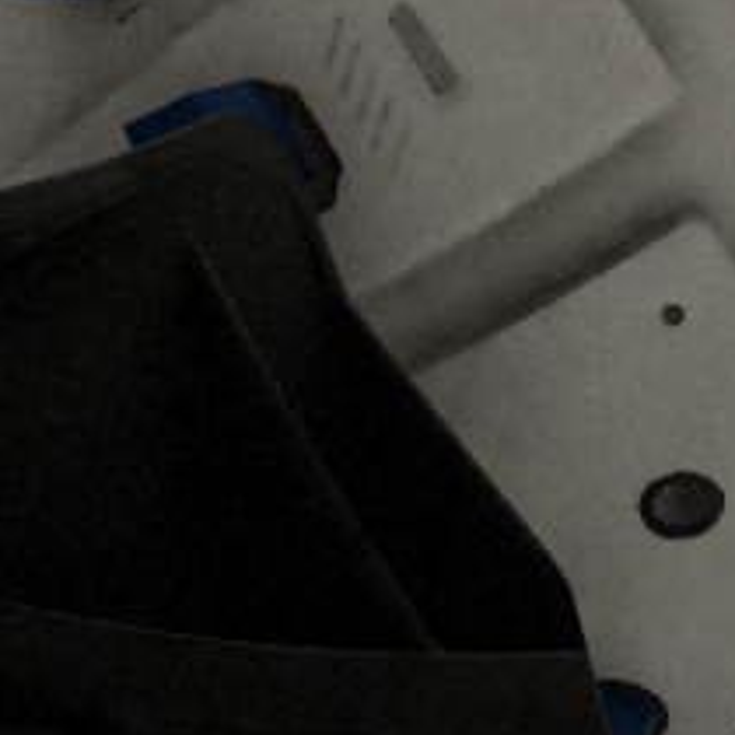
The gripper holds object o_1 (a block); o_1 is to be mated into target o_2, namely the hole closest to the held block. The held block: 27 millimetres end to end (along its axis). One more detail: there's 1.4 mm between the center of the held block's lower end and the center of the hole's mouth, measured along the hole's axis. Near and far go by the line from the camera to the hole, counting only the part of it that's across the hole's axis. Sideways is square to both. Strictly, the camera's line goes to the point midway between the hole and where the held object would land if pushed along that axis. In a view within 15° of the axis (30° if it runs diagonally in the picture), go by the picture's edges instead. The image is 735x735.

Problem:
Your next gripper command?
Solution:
It's lined up and straight, so guide it straight in.
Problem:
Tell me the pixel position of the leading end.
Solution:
[276, 148]
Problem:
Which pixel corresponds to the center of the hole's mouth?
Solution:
[282, 150]
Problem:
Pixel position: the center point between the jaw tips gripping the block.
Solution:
[213, 158]
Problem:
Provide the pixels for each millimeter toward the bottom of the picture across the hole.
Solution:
6.5
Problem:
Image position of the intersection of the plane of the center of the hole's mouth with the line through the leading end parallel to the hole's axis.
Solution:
[280, 147]
